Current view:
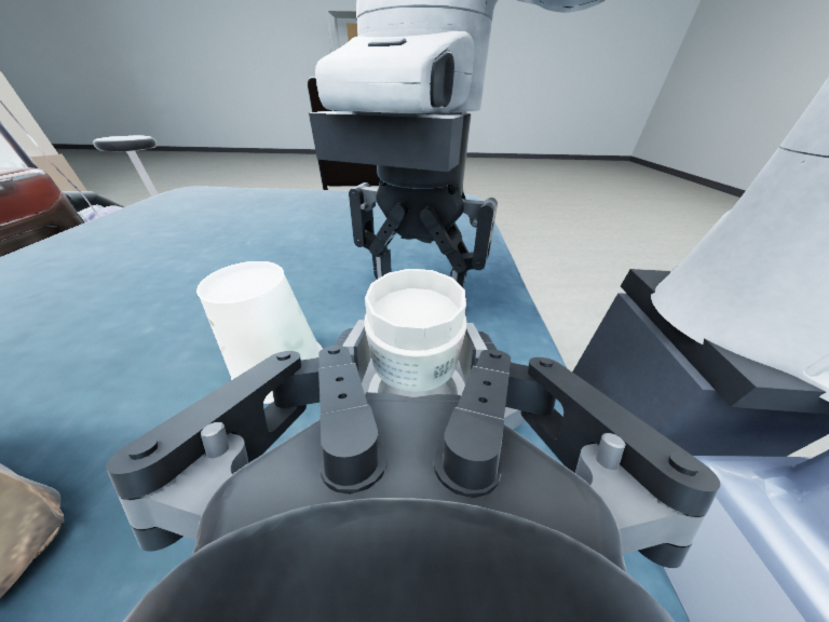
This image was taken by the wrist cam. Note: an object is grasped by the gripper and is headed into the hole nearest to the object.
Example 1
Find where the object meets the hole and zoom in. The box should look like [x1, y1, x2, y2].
[250, 260, 520, 530]
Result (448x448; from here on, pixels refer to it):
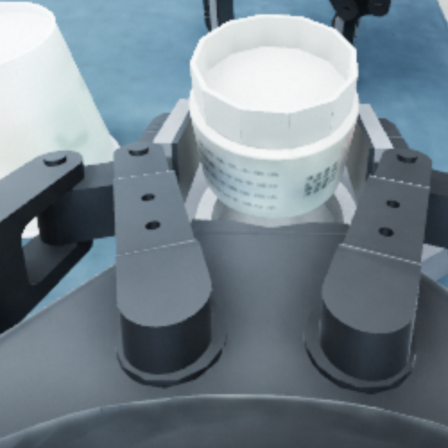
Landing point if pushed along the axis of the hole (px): x=271, y=225
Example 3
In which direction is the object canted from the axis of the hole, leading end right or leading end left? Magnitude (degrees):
0 degrees
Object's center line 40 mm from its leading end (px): x=274, y=68
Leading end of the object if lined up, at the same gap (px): x=279, y=151
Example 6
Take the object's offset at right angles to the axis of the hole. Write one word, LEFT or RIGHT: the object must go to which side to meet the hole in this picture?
RIGHT
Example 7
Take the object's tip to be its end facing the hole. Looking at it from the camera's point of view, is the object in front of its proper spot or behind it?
front
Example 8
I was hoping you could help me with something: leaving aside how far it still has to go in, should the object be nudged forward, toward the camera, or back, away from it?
back
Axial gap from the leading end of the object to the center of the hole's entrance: 38.1 mm
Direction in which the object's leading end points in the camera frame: [-0.01, 0.78, 0.63]
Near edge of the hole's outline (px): x=275, y=279
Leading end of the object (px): x=273, y=160
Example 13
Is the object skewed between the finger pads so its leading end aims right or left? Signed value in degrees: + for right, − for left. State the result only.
0
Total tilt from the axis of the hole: 1 degree
